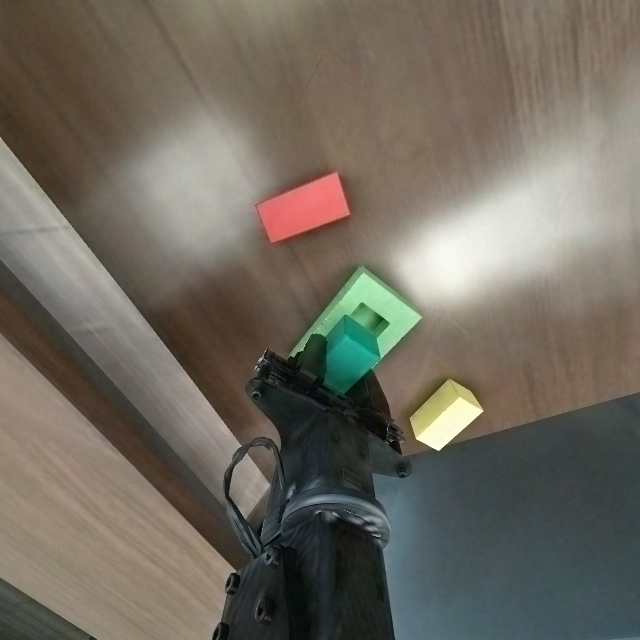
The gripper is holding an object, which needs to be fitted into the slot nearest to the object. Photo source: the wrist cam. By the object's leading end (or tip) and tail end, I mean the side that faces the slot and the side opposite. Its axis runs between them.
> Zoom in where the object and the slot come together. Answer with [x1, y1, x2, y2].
[250, 250, 430, 430]
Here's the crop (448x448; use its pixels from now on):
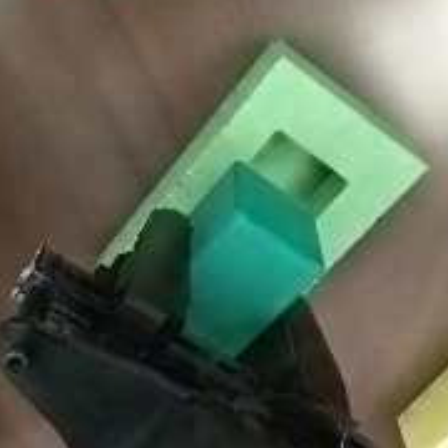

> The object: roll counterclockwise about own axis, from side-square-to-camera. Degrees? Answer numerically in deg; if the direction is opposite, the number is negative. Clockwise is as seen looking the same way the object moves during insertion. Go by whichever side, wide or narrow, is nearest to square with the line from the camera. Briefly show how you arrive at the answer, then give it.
Across its leading end, its midline runs from (174, 229) to (250, 278)
Square to the camera, that would run from (165, 251) to (261, 256)
So it's rolled about 35° clockwise
=> -35

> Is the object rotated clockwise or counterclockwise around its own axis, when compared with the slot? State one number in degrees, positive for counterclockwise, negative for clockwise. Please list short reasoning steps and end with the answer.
Across its leading end, its midline runs from (174, 229) to (250, 278)
Matched to the slot, that would run from (174, 228) to (250, 278)
So it's rolled about 0°
=> 0

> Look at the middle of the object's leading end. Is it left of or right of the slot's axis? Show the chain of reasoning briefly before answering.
Leading end at (212, 254), slot at (253, 223)
Gap along the axis ≈ 22.7 mm
Pushed straight in, it lands at (214, 219)
Its miss has a component of 39.6 px left
Scale that way ≈ 3.01 px/mm
Offset = 39.6 / 3.01 = 13.2 mm
=> Left

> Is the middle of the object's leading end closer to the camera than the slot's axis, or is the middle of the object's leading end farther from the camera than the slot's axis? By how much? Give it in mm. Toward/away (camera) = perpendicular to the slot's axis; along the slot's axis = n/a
Closer, 1.7 mm

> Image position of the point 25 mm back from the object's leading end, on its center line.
(210, 306)

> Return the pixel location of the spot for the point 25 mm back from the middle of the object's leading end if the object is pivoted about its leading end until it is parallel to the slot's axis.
(211, 300)

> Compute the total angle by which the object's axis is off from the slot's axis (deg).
4°

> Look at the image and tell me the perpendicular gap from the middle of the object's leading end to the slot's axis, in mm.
13.3 mm
